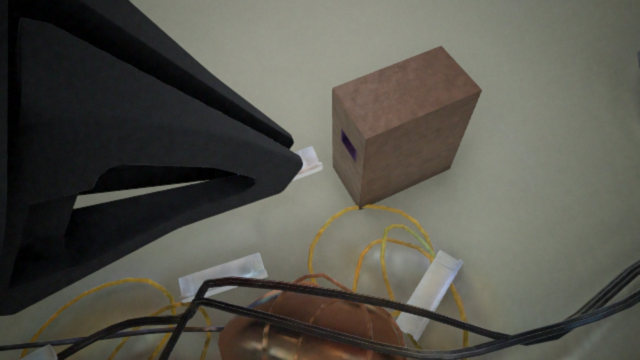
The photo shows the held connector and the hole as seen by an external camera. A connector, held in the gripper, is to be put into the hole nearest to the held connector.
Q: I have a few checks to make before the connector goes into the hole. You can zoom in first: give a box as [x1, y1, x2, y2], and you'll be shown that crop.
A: [280, 90, 380, 190]
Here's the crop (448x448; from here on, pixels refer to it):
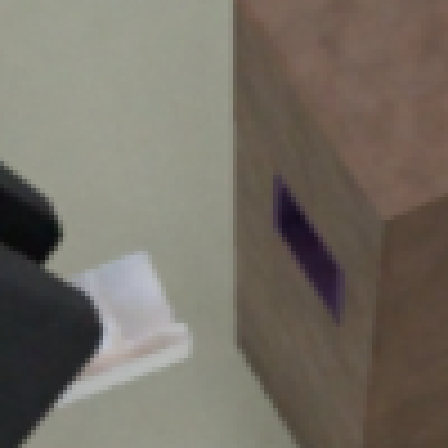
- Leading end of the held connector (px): (172, 300)
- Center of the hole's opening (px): (307, 248)
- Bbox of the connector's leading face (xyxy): [152, 248, 192, 355]
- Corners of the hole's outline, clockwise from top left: (280, 180), (337, 268), (334, 316), (279, 229)
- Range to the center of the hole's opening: 14.3 cm
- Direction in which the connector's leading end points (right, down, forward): [0.93, -0.35, 0.10]

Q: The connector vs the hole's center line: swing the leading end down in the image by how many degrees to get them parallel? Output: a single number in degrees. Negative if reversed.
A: -2

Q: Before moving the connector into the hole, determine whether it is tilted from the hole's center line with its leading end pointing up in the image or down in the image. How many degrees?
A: 2 deg down

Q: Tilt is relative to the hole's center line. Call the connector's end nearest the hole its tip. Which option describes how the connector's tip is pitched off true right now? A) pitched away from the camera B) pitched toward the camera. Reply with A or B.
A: B

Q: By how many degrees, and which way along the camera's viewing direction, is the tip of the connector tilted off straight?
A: 6° toward the camera
